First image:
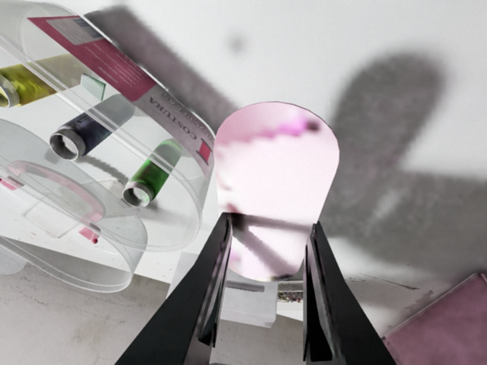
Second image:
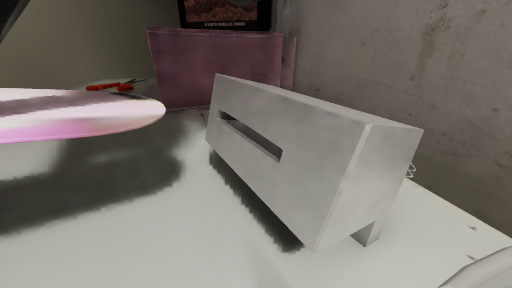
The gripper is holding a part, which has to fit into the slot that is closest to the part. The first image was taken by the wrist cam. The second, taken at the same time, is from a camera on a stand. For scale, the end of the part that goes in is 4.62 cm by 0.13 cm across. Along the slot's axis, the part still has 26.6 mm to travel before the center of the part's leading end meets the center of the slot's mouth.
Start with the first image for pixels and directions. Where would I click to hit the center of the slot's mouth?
(232, 284)
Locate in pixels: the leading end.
(257, 279)
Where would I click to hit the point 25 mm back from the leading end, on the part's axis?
(260, 262)
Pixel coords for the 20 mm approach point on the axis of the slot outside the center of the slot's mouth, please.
(231, 275)
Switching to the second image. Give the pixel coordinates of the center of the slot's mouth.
(241, 129)
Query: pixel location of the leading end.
(164, 106)
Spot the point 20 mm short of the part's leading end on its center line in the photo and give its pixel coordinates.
(102, 107)
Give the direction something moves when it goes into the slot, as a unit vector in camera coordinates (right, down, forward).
[0.80, -0.01, 0.60]
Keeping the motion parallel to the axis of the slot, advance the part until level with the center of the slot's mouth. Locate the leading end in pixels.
(223, 112)
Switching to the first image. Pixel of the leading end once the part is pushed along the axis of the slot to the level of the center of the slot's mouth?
(255, 291)
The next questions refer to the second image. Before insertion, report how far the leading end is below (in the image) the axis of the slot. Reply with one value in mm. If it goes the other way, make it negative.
-7.3
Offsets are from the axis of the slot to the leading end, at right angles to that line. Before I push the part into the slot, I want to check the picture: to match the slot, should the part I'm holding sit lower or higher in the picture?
lower
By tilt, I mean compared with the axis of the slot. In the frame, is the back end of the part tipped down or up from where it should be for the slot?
down
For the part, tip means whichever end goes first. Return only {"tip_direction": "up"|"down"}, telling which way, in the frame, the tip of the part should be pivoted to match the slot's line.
{"tip_direction": "down"}
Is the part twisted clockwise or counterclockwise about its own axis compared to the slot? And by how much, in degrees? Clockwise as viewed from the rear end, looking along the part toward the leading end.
2° clockwise
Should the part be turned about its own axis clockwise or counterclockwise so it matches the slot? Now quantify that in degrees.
2° counterclockwise
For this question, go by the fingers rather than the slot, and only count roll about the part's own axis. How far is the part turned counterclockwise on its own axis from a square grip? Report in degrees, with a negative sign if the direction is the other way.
-3
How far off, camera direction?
17.5 mm too far from the camera.
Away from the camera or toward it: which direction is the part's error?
Away from the camera.
